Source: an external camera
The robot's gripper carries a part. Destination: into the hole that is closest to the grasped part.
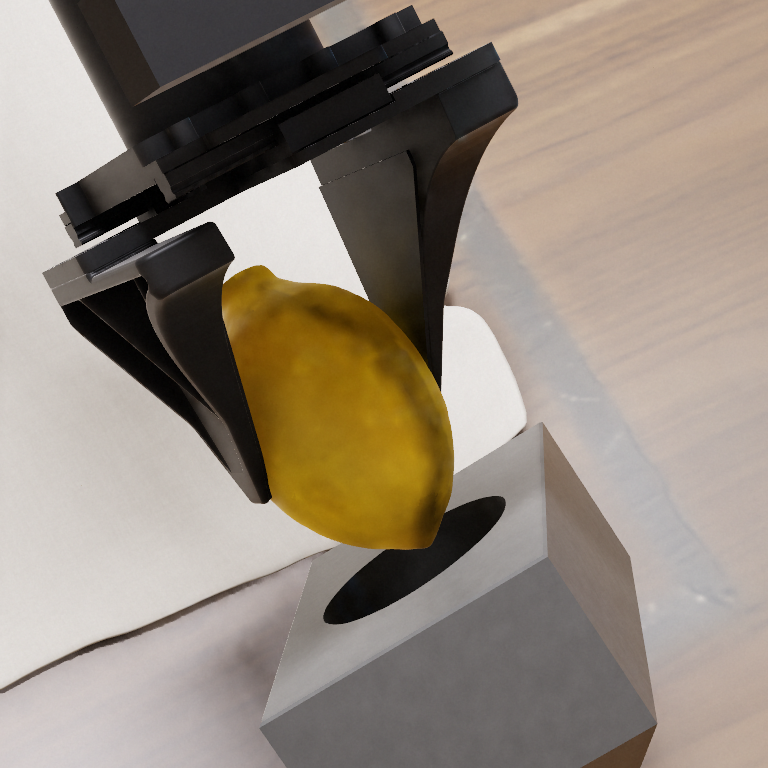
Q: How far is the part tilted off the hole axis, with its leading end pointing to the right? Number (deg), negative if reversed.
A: 1
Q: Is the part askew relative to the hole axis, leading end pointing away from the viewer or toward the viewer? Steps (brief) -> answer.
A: If it were straight, the part would be seen about 77° from end-on
It's seen about 100° from end-on
Its back end leans 100 - 77 = 23° away from the viewer, so its leading end points toward the viewer
Final answer: toward
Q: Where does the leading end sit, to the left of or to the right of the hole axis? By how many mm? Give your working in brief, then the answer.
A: Leading end at (429, 546), hole at (413, 559)
Gap along the axis ≈ 2.7 mm
Pushed straight in, it lands at (434, 554)
Its miss has a component of 19.9 px to the right
Scale that way ≈ 3.59 px/mm
Offset = 19.9 / 3.59 = 5.5 mm
Final answer: 5.5 mm right
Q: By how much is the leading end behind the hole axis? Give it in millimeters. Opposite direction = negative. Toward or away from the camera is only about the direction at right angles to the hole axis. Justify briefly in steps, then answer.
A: Leading end at (429, 546), hole at (413, 559)
Gap along the axis ≈ 2.7 mm
Pushed straight in, it lands at (434, 554)
Its miss has a component of 7.5 px toward the viewer
Scale that way ≈ 0.85 px/mm
Offset = 7.5 / 0.85 = 8.8 mm
Final answer: -8.8
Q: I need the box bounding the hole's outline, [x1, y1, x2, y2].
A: [323, 495, 505, 624]
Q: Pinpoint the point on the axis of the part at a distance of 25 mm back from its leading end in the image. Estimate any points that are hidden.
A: (378, 474)
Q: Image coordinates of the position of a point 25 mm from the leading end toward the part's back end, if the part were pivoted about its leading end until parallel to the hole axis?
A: (379, 472)
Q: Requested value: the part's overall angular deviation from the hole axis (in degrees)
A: 24
